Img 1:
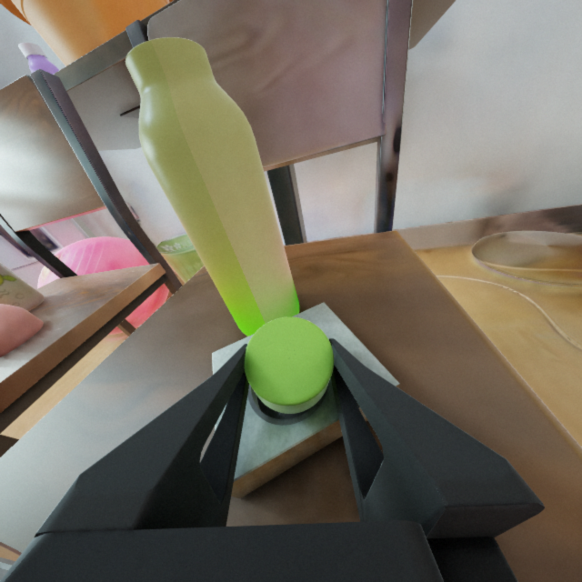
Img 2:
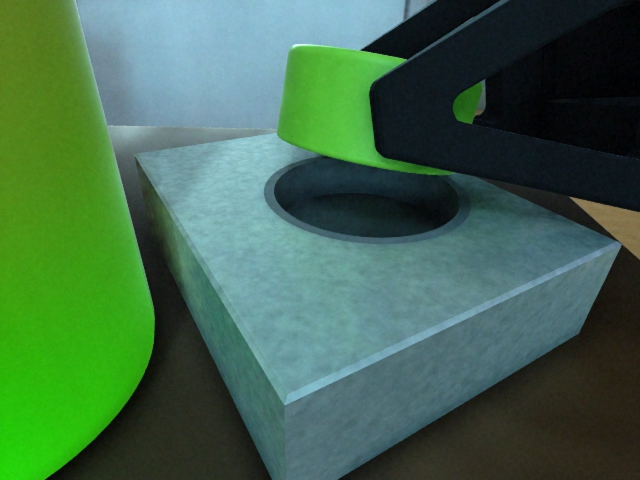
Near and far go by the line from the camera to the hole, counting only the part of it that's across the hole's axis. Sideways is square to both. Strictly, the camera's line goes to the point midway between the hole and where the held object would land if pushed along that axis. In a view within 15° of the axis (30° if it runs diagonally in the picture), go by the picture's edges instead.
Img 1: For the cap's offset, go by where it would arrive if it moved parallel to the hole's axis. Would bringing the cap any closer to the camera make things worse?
Yes
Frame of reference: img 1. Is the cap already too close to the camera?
Yes
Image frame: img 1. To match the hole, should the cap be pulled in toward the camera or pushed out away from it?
Pushed out
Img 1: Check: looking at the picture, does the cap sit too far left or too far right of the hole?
Too far right
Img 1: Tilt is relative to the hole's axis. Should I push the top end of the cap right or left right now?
Left
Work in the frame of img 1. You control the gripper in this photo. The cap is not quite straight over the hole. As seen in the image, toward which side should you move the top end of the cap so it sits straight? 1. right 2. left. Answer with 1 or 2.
2
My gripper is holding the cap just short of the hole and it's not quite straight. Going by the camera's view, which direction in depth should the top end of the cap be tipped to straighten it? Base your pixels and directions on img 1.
Away from the camera
